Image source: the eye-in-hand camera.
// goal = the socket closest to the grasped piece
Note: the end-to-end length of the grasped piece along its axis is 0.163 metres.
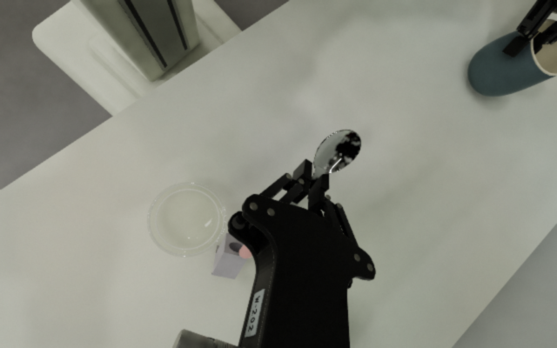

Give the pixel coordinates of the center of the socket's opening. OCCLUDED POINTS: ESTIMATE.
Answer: (236, 247)
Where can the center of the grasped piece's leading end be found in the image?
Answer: (243, 256)
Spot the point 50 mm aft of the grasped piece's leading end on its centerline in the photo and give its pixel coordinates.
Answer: (268, 229)
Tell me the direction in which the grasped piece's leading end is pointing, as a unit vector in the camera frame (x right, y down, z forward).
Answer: [-0.53, 0.67, 0.52]
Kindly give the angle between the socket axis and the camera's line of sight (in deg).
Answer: 41°
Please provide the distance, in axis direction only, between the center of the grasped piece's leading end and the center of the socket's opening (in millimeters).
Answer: 1.7 mm
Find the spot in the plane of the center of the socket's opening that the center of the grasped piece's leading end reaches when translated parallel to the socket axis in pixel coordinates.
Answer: (242, 256)
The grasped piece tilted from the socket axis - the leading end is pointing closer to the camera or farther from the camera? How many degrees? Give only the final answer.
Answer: Farther, 2°
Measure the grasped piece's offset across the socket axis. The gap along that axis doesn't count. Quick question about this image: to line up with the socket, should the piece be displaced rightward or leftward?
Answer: It should be displaced leftward.
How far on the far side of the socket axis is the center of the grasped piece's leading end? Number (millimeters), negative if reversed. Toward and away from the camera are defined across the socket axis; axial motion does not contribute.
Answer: -6.7
